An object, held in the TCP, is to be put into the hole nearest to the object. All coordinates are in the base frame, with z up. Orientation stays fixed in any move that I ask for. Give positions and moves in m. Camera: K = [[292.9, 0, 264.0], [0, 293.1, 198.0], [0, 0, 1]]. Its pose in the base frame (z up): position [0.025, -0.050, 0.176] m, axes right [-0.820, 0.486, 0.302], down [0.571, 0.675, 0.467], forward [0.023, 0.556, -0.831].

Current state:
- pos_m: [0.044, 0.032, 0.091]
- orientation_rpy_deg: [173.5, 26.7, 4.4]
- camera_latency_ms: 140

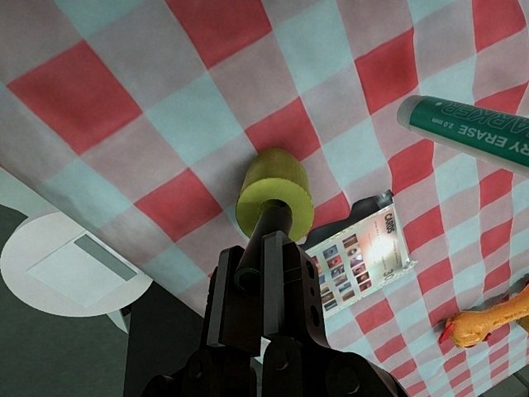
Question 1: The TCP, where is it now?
[0.044, 0.032, 0.091]
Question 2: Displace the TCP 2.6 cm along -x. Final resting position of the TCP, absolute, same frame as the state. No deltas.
[0.018, 0.032, 0.091]
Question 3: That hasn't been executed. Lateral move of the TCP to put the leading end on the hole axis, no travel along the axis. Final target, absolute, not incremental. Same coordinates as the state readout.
[0.047, 0.035, 0.091]
